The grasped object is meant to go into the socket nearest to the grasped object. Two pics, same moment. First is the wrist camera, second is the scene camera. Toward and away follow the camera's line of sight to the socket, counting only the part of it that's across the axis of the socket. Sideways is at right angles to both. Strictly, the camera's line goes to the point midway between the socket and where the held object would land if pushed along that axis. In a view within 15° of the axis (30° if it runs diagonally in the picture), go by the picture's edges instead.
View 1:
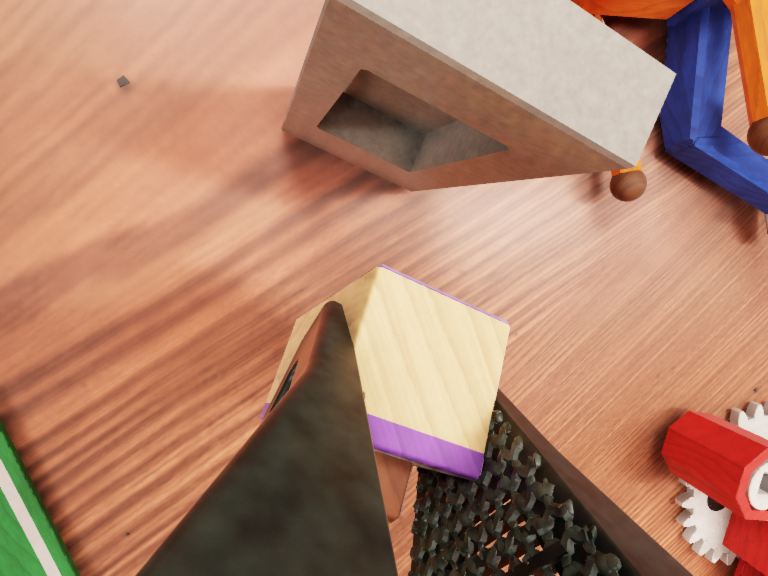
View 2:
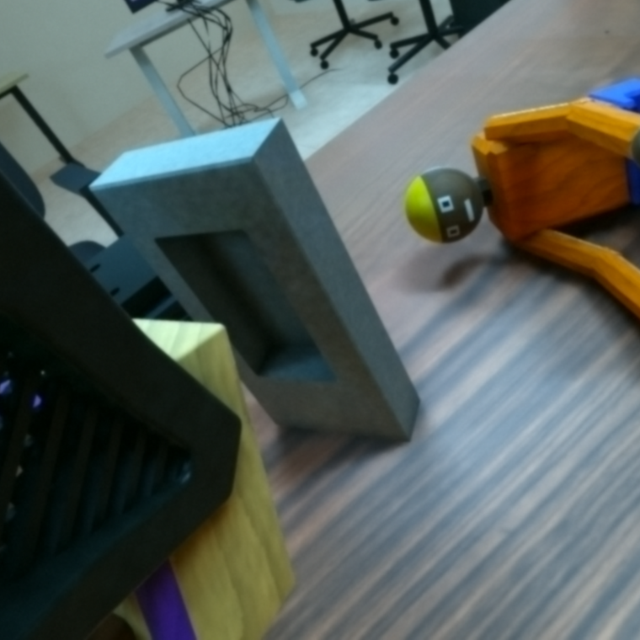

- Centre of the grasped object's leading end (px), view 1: (384, 318)
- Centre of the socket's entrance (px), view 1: (392, 135)
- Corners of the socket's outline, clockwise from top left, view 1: (362, 67), (512, 148), (409, 172), (316, 127)
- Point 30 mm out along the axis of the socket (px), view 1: (347, 246)
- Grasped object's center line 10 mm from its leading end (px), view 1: (373, 356)
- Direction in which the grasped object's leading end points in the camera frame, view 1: [0.28, -0.90, 0.34]
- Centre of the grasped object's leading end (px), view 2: (209, 448)
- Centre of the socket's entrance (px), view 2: (251, 314)
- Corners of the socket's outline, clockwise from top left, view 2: (152, 238), (244, 228), (339, 382), (256, 376)
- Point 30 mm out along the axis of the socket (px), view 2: (202, 403)
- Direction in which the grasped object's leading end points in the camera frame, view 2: [0.49, -0.32, 0.81]
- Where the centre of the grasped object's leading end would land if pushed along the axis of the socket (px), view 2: (284, 302)
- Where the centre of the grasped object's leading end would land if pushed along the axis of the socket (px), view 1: (450, 158)
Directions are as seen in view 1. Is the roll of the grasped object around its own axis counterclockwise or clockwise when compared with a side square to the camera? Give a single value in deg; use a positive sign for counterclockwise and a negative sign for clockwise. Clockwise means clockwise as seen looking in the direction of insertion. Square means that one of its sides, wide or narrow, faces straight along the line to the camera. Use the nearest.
-20
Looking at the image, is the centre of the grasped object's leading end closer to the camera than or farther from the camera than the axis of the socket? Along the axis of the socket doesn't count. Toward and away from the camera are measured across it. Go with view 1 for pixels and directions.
Closer
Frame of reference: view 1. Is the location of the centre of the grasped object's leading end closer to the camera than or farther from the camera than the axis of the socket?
Closer
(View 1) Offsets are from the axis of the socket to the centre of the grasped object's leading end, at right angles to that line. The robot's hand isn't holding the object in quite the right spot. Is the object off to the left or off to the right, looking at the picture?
It's off to the right.
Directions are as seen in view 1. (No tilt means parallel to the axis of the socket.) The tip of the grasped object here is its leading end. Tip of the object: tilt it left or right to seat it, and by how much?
Right by 4°
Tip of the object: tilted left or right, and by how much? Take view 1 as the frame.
Left by 4°
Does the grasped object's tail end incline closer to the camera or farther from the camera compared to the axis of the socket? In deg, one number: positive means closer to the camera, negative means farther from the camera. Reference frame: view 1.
23
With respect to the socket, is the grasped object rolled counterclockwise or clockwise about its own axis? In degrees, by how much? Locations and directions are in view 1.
0°
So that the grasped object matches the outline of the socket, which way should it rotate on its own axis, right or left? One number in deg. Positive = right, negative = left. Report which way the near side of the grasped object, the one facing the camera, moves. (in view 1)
0
